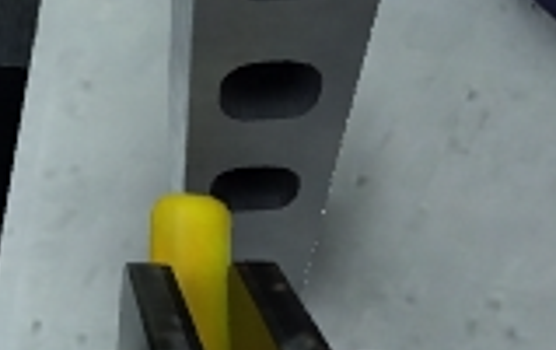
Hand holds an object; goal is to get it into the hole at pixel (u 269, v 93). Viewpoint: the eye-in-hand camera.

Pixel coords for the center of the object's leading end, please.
(190, 200)
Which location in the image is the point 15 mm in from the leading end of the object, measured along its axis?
(190, 292)
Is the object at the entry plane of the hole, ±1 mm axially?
No
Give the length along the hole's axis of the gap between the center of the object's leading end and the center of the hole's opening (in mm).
6.0 mm
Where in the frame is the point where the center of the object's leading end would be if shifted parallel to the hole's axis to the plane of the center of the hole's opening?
(187, 168)
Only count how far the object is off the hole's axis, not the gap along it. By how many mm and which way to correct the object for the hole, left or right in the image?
13.3 mm right
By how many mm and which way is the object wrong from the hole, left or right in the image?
13.3 mm left
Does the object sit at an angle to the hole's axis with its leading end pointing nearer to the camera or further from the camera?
Nearer
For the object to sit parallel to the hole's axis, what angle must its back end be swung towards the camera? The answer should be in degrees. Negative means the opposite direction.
12
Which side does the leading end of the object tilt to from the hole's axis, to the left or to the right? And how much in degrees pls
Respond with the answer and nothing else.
Right, 6 deg
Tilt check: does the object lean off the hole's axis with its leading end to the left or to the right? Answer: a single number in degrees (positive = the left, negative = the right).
-6
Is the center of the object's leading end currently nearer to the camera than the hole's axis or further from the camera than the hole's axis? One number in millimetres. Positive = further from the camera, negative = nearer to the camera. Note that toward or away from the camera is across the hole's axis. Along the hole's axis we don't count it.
17.4
